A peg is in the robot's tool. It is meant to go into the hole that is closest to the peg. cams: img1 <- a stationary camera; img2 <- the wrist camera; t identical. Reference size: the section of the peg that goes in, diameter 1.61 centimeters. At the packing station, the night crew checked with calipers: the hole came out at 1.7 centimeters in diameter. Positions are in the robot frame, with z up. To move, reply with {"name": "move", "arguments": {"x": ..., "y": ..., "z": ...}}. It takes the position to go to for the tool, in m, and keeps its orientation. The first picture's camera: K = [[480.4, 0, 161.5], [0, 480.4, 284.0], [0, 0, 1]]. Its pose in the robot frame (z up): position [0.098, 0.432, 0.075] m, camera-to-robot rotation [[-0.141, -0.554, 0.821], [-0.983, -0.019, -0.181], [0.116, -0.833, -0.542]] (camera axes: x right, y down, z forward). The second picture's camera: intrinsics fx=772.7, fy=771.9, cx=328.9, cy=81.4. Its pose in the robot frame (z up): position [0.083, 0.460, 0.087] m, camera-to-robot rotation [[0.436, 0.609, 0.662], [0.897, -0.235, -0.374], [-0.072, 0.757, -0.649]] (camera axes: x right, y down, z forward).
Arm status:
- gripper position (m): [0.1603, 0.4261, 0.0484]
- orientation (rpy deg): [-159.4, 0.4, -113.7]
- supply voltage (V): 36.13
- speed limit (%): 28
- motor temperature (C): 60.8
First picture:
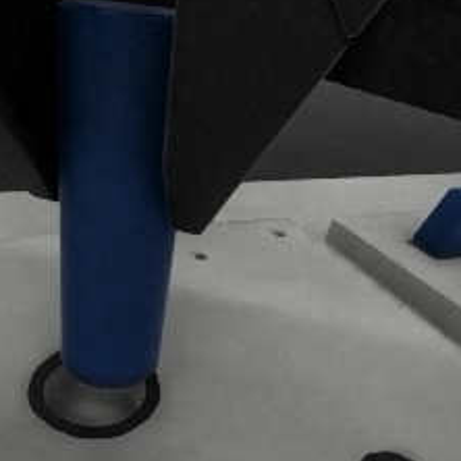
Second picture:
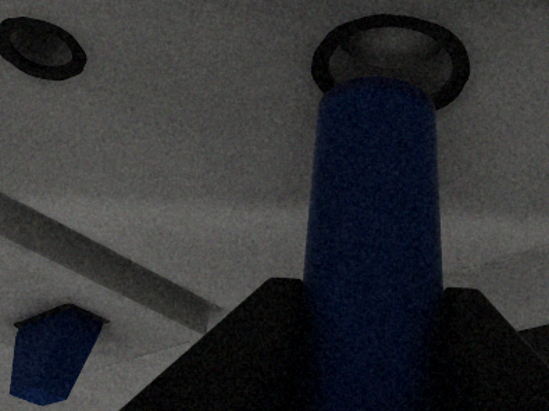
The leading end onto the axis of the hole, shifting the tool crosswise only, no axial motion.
{"name": "move", "arguments": {"x": 0.1595, "y": 0.4283, "z": 0.0484}}
